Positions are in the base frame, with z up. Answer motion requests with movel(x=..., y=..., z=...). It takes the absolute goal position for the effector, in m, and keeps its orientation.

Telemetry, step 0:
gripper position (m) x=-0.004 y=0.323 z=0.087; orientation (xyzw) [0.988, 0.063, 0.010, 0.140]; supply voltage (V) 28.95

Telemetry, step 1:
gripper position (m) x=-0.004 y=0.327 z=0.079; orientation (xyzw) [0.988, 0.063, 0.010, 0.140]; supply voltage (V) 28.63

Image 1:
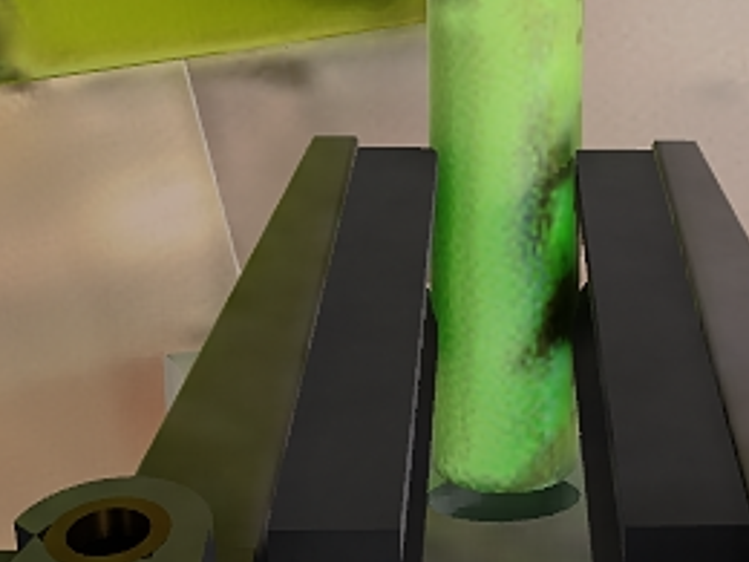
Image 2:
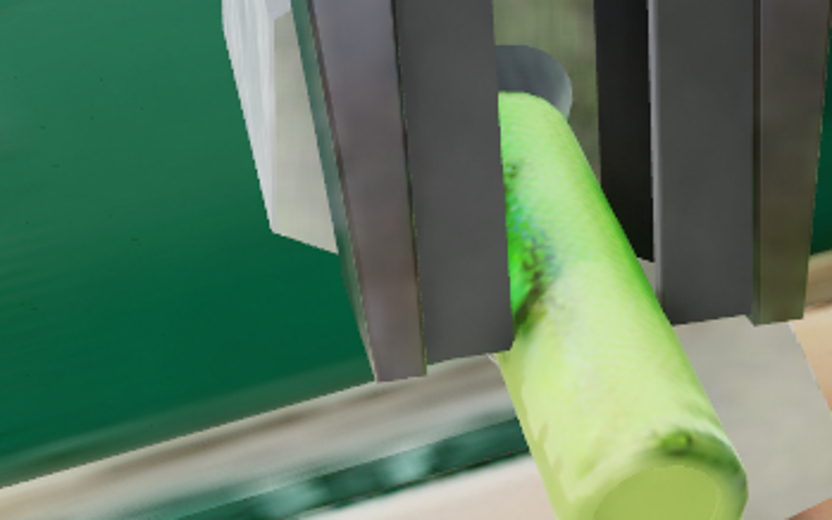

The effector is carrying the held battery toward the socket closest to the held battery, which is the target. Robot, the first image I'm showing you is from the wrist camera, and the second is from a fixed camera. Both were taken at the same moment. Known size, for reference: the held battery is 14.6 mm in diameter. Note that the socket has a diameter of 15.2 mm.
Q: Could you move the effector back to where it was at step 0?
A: movel(x=-0.004, y=0.323, z=0.087)
